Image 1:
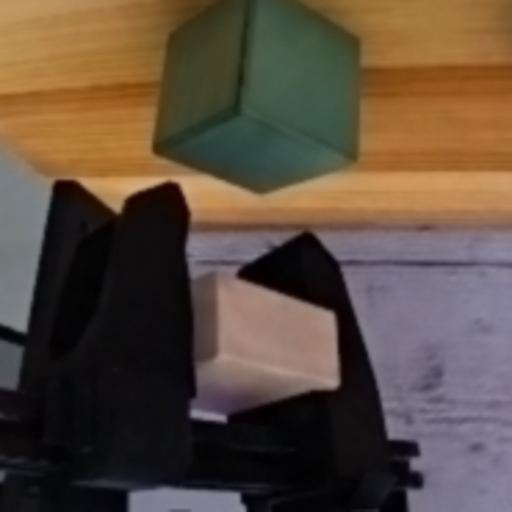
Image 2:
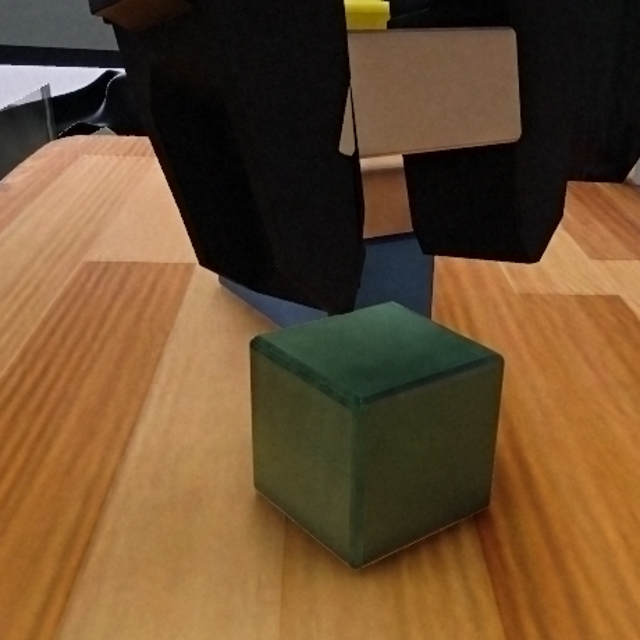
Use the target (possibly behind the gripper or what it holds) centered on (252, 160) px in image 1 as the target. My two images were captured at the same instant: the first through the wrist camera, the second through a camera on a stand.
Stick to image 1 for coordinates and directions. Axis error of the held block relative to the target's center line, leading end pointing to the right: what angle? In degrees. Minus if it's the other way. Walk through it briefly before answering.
Leading end at (220, 313)
10 mm back along its center line: (221, 366)
If it were straight, that would be at (214, 368)
The difference has a component of 7.3 px to the right
At about 5.69 px/mm, that's 7.3 / 5.69 = 1.3 mm
Its rear end leans asin(1.3 / 10) = 7° that way, so its leading end points to the left
Answer: -7
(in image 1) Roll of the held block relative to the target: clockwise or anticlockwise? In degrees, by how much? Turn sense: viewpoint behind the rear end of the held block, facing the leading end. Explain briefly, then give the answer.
Across its leading end, its midline runs from (156, 293) to (275, 330)
Matched to the target, that would run from (150, 295) to (281, 328)
So it's rolled about 6° clockwise
Answer: 6° clockwise
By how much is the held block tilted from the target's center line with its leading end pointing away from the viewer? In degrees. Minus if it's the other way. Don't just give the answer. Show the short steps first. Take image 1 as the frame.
If it were straight, the held block would be seen about 79° from end-on
It's seen about 70° from end-on
Its rear end leans 79 - 70 = 9° toward the viewer, so its leading end points away from the viewer
Answer: 9
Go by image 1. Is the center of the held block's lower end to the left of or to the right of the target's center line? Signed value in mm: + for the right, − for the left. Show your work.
Leading end at (220, 313), target at (252, 160)
Gap along the axis ≈ 30.5 mm
Pushed straight on, it lands at (237, 157)
Its miss has a component of 15.2 px to the left
Scale that way ≈ 5.18 px/mm
Offset = 15.2 / 5.18 = 2.9 mm
Answer: -2.9
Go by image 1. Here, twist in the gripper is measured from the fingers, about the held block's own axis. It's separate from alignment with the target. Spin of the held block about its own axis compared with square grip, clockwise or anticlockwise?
Clockwise
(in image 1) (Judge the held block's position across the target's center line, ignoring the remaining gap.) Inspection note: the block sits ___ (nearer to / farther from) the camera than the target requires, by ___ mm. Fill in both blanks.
Nearer to, 0.7 mm
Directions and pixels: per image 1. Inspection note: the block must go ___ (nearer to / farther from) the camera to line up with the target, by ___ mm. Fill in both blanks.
Farther from, 0.7 mm
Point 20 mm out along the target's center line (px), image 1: (242, 259)
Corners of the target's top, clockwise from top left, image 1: (146, 154), (240, 109), (361, 166), (261, 198)
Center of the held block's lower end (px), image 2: (374, 152)
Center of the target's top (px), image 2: (377, 344)
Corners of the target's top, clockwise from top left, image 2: (245, 334), (393, 297), (510, 354), (357, 405)
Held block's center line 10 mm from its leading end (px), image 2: (367, 76)
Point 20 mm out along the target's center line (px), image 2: (381, 220)
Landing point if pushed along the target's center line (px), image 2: (368, 351)
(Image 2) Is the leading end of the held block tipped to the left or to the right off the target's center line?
Right
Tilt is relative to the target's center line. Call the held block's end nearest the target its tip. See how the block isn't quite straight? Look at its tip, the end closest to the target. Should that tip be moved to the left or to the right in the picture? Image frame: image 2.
Left
